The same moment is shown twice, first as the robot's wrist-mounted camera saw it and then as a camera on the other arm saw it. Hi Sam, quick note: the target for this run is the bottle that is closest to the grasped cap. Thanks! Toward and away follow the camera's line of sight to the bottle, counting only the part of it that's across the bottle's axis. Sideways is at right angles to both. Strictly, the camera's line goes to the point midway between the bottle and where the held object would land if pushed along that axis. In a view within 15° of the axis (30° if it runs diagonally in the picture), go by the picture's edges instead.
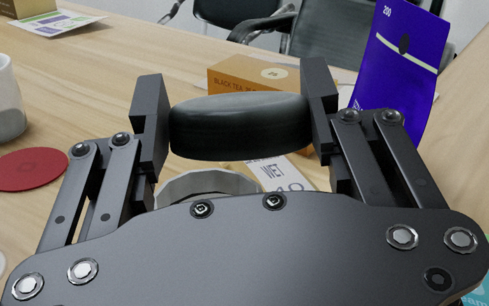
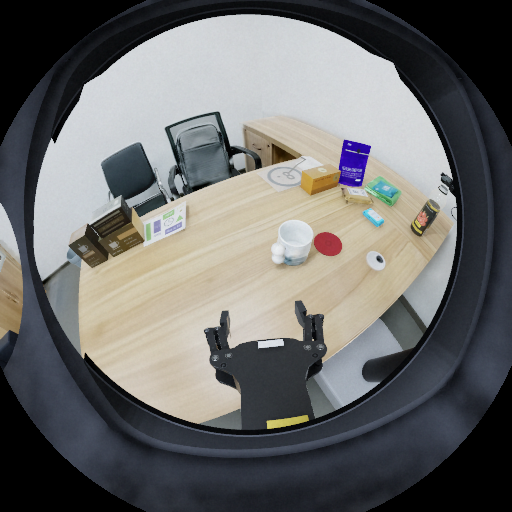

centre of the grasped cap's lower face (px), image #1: (242, 143)
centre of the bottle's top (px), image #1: (208, 199)
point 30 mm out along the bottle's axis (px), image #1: (204, 112)
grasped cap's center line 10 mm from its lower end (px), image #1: (239, 108)
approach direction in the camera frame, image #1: [0.00, 0.85, 0.53]
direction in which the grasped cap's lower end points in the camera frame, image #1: [0.07, 0.97, 0.24]
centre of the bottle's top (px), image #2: (444, 187)
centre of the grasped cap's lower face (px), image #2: (445, 181)
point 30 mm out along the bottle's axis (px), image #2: (448, 181)
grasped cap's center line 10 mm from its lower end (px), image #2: (446, 179)
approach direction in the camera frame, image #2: [0.05, 0.56, 0.82]
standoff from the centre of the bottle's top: 18.9 mm
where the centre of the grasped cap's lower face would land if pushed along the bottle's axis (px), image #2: (443, 185)
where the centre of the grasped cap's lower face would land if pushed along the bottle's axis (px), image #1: (242, 195)
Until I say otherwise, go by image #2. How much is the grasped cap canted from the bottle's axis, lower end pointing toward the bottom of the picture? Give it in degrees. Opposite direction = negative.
13.3
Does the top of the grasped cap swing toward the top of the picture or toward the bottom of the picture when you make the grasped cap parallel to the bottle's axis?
down
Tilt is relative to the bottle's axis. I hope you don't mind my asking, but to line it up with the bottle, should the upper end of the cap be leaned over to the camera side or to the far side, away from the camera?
Far side
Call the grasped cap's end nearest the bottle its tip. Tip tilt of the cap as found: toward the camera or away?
As found, the tip is tilted 12.9° away from the camera.
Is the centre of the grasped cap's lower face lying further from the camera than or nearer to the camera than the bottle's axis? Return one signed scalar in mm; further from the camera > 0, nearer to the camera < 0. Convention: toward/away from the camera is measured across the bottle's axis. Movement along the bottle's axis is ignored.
7.8
